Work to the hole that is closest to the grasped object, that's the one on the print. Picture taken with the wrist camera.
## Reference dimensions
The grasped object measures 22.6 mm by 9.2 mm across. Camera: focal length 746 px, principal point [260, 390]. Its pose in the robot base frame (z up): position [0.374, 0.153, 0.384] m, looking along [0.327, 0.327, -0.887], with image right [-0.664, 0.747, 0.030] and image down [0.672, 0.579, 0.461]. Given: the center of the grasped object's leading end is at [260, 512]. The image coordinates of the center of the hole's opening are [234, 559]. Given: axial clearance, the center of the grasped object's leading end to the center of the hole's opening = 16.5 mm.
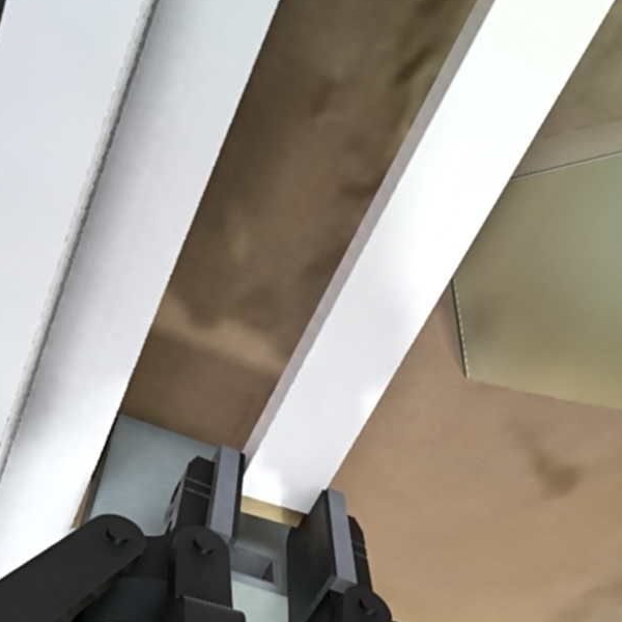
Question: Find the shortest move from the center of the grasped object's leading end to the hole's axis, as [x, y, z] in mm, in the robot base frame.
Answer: [0.2, -0.7, 1.4]

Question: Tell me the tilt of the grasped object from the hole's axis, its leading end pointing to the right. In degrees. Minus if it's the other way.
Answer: -0.9

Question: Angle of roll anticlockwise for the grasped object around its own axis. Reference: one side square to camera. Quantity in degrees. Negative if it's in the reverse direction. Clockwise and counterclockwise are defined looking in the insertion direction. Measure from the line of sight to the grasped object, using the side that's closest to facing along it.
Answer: 24.8

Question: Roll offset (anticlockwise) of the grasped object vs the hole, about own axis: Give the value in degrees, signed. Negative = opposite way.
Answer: 6.1

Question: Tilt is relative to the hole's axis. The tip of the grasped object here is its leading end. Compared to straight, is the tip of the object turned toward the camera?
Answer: Yes

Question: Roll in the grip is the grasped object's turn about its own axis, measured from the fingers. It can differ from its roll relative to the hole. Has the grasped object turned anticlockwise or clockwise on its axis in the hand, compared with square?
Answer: anticlockwise

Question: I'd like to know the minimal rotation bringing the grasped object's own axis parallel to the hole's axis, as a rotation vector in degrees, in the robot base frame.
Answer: [0, 1, 1]

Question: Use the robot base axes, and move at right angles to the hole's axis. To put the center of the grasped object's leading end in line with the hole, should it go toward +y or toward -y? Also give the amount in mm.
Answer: -y, 0.7 mm

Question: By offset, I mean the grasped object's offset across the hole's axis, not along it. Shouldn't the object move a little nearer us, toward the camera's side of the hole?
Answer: Yes

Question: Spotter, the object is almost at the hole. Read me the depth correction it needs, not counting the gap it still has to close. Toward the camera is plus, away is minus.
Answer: +1.6 mm

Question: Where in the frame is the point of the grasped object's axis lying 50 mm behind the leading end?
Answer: [346, 358]

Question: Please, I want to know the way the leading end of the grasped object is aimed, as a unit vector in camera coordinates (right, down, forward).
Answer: [-0.42, 0.82, 0.39]

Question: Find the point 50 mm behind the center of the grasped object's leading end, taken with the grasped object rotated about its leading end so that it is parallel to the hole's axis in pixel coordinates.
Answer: [342, 358]

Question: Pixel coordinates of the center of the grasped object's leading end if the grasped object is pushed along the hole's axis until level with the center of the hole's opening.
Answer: [237, 556]
